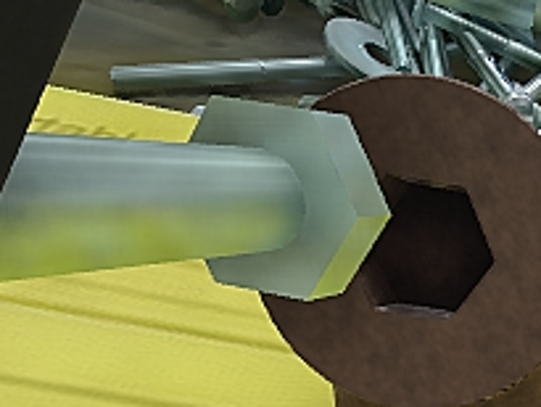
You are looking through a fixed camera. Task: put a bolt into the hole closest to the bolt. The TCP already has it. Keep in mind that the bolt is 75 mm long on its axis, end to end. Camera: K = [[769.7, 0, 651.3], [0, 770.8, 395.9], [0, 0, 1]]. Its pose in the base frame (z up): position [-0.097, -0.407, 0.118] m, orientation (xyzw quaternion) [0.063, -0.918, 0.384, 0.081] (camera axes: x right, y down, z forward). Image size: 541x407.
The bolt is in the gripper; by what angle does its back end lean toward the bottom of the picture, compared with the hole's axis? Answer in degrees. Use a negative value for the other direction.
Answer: 5
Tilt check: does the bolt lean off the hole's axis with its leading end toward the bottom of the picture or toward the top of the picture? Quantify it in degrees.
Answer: 5 deg up
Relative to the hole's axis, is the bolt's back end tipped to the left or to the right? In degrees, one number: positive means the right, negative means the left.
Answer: -15
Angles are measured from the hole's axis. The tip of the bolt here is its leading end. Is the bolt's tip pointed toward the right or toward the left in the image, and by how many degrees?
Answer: Toward the right, 15°
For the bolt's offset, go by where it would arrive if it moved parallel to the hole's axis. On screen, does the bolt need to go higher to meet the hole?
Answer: No
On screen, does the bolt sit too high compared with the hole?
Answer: Yes
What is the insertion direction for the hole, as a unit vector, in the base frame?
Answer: [0.00, -0.82, -0.57]
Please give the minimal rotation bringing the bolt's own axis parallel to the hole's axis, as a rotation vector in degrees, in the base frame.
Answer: [8, -8, 12]
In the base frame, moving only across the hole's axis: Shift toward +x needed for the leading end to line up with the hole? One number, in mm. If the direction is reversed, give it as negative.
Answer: -3.7
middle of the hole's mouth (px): (418, 248)
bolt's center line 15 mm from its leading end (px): (147, 202)
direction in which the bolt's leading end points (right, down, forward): [0.20, -0.26, 0.95]
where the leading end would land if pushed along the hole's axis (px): (386, 214)
